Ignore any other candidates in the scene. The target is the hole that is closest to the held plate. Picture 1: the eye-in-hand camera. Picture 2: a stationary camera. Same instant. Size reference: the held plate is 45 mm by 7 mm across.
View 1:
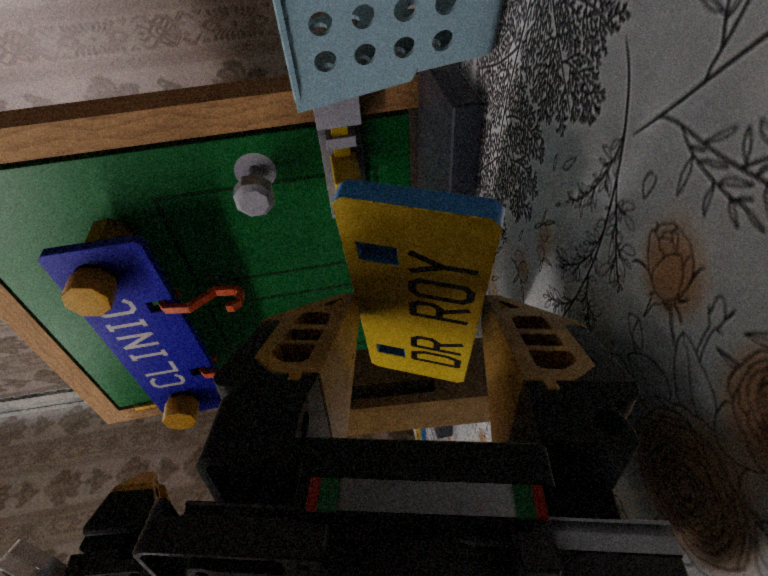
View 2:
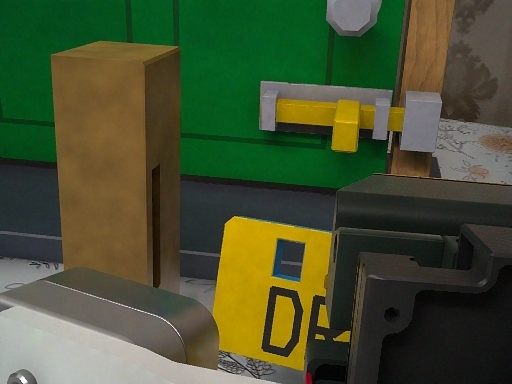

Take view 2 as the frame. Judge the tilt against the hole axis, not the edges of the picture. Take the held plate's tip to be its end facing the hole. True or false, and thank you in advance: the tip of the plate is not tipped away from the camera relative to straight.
False
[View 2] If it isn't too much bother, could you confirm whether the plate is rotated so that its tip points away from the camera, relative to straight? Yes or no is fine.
Yes
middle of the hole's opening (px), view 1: x=391, y=389
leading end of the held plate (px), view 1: x=418, y=367
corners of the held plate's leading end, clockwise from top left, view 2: x=225, y=219, x=233, y=219, x=216, y=338, x=207, y=342
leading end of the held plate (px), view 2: x=220, y=280
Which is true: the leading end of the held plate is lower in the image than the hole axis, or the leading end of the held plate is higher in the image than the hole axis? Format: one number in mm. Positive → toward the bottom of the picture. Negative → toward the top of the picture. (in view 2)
14.0
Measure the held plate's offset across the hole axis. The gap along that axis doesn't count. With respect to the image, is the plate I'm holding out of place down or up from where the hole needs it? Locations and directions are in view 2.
down
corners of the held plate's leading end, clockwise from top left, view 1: x=378, y=352, x=462, y=369, x=460, y=383, x=374, y=365
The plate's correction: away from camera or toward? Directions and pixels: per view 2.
Toward the camera.
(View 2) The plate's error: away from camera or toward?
Away from the camera.
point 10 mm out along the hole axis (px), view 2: x=184, y=233
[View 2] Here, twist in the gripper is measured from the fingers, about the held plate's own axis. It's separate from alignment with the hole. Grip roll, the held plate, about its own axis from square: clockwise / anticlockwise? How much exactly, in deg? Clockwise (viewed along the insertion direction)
clockwise, 11 degrees
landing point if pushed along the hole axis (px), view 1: x=418, y=392
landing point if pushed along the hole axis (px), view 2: x=153, y=271
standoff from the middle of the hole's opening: 24.1 mm
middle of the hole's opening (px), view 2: x=156, y=230
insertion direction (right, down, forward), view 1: [0.05, 0.66, 0.75]
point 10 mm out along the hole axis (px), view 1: x=390, y=379
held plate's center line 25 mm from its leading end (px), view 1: x=418, y=347
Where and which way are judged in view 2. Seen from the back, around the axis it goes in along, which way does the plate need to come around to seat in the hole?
Counterclockwise
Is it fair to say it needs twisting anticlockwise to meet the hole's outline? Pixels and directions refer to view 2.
Yes
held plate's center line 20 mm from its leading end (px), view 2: x=275, y=291
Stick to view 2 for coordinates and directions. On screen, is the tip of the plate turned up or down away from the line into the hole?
up
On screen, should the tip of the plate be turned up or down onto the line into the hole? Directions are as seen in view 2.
down
